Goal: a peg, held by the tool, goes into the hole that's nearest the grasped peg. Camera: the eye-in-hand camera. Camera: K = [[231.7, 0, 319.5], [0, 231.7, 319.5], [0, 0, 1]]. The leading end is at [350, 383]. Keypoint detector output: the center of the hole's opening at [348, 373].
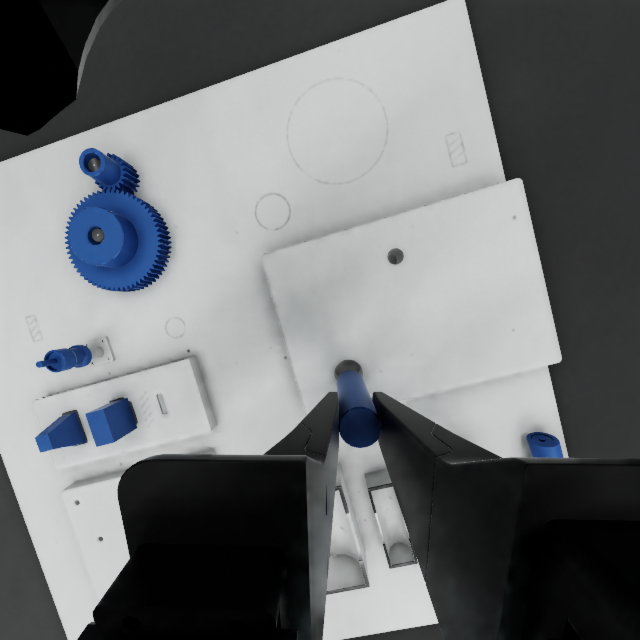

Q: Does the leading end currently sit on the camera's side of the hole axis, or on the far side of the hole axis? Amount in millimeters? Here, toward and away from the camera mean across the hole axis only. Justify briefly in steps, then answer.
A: Leading end at [350, 383], hole at [348, 373]
Gap along the axis ≈ 2.5 mm
Pushed straight in, it lands at [349, 381]
Its miss has a component of 8.0 px away from the camera
Scale that way ≈ 1.65 px/mm
Offset = 8.0 / 1.65 = 4.8 mm
So: Far side, 4.8 mm

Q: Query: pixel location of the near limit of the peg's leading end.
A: [347, 369]

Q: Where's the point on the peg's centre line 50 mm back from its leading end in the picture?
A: [360, 427]

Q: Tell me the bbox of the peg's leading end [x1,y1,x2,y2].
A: [336, 369, 363, 396]

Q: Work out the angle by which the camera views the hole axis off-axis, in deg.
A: 17 deg

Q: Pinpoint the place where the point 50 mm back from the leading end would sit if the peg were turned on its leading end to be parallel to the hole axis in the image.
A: [359, 428]
